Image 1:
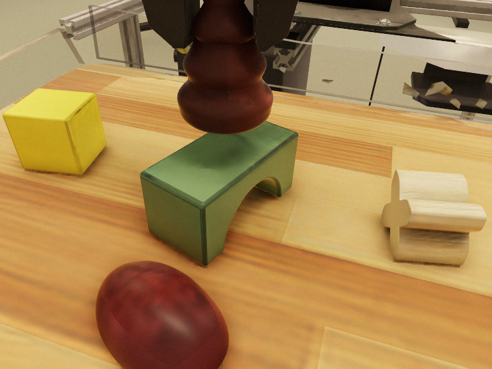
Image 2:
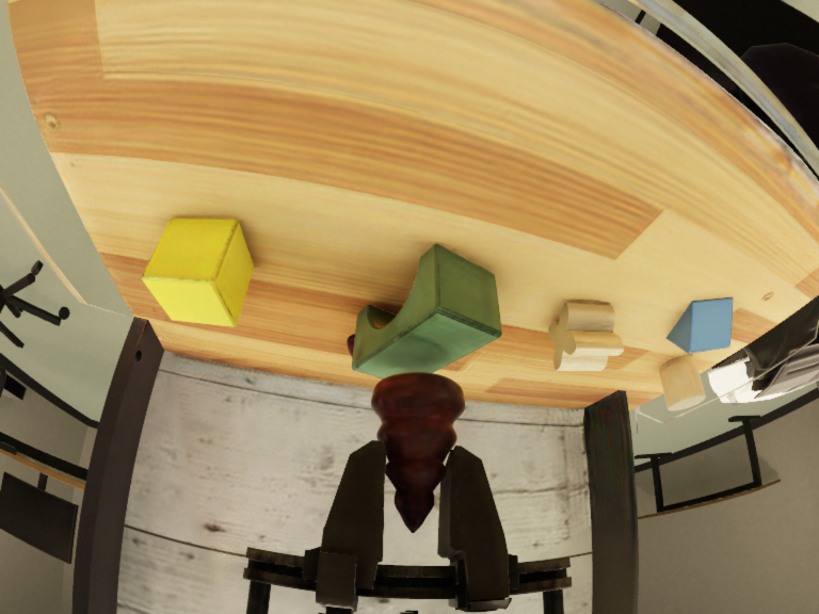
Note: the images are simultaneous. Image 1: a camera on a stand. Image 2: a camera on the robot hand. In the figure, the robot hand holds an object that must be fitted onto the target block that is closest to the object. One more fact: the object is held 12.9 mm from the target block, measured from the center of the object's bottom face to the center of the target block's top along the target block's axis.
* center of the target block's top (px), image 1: (226, 150)
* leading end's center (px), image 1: (225, 116)
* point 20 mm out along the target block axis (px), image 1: (225, 101)
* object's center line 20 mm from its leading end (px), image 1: (224, 62)
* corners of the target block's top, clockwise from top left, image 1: (137, 172), (242, 110), (300, 131), (202, 207)
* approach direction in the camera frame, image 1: [-0.03, 0.80, 0.60]
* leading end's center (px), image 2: (418, 385)
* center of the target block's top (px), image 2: (419, 356)
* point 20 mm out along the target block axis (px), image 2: (418, 405)
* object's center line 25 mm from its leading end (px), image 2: (416, 452)
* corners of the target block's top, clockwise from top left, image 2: (349, 370), (437, 309), (504, 336), (408, 386)
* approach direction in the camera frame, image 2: [0.03, -0.84, 0.54]
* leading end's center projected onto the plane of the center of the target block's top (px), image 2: (419, 353)
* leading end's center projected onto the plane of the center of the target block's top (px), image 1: (225, 147)

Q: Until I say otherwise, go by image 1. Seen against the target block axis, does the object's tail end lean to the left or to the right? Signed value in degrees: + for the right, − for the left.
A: -1

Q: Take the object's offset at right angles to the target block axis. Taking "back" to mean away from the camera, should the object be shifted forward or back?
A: forward

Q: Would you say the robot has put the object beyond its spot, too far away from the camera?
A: Yes
